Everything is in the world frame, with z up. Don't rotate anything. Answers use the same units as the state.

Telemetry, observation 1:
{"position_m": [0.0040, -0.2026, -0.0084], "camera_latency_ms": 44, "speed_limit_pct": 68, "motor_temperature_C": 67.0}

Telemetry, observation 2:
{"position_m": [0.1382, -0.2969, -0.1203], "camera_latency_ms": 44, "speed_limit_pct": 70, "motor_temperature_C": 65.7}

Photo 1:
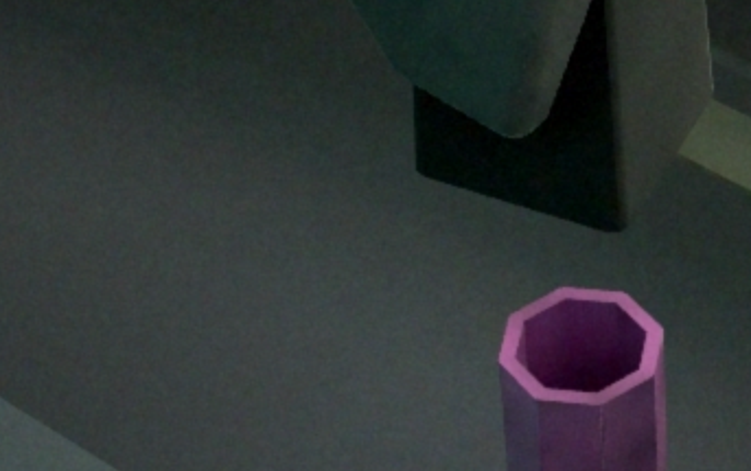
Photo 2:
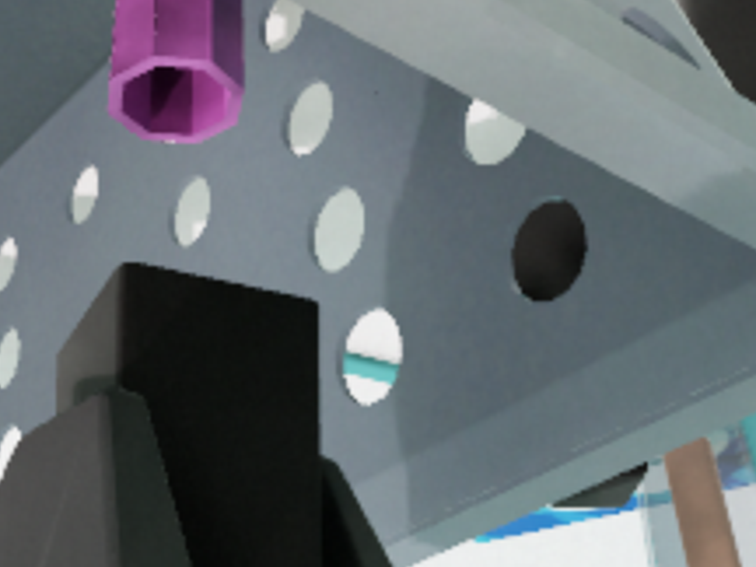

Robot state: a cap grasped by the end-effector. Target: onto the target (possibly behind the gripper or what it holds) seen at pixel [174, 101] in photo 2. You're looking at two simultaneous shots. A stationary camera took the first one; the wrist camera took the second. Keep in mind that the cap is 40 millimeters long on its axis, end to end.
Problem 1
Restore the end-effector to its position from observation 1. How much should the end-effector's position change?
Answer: [-0.1342, 0.0943, 0.1119]
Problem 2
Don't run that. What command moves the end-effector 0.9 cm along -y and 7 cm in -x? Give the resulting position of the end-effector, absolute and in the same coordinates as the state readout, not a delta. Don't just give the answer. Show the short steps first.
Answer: Now at [0.1382, -0.2969, -0.1203]
Move by [-0.0700, -0.0090, 0.0000]
x: 0.1382 - 0.0700 = 0.0682
y: -0.2969 - 0.0090 = -0.3059
z: -0.1203 + 0.0000 = -0.1203
Answer: [0.0682, -0.3059, -0.1203]
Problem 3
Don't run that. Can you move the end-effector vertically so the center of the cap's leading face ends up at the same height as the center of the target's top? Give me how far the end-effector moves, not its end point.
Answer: [0.0000, 0.0000, -0.0279]
